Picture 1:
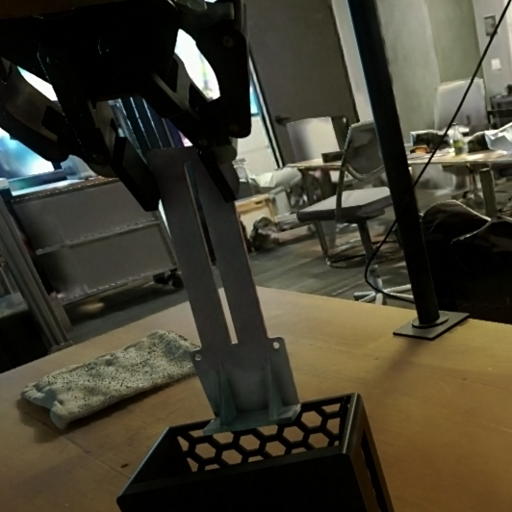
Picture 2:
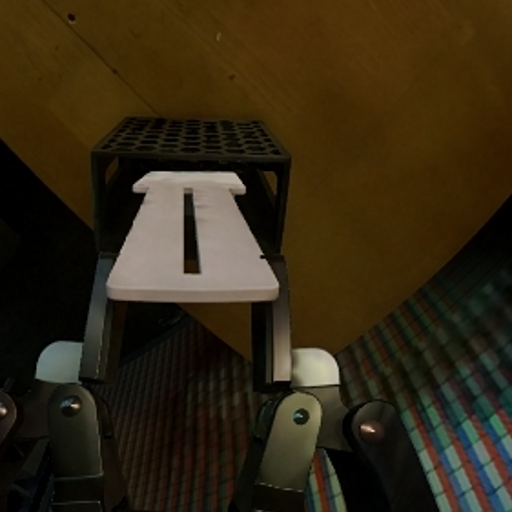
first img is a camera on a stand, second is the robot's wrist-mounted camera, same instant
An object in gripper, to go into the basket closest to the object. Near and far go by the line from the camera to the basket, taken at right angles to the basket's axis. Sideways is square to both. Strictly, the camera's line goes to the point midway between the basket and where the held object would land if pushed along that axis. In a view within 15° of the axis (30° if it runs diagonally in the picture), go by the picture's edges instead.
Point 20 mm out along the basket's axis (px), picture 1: (239, 409)
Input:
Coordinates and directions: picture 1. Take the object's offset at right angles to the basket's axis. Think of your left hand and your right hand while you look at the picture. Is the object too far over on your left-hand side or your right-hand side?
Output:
It's too far over on the right-hand side.
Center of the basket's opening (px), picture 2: (188, 205)
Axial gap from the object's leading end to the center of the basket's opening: 4.4 mm
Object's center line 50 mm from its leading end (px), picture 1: (236, 346)
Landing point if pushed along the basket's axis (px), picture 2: (192, 190)
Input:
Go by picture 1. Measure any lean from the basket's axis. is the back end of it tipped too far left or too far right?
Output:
right
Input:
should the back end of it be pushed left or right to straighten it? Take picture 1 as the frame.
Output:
left
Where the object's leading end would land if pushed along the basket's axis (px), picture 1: (257, 427)
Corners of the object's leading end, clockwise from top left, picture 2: (150, 170), (235, 172), (233, 214), (150, 213)
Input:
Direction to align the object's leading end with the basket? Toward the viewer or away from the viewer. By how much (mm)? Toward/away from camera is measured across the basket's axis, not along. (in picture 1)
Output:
Toward, 8.9 mm
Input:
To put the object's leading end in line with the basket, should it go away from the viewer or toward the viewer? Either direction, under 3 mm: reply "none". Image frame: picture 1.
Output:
Toward
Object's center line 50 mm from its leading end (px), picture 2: (194, 211)
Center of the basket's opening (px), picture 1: (249, 436)
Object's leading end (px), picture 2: (192, 193)
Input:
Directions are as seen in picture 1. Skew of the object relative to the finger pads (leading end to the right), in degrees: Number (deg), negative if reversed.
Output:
-1
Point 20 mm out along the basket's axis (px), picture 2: (187, 217)
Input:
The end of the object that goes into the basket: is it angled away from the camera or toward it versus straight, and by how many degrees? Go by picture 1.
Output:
Toward the camera, 8°
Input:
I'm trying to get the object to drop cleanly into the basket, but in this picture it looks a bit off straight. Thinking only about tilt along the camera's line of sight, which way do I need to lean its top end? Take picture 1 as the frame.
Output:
Toward the camera
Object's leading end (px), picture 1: (254, 421)
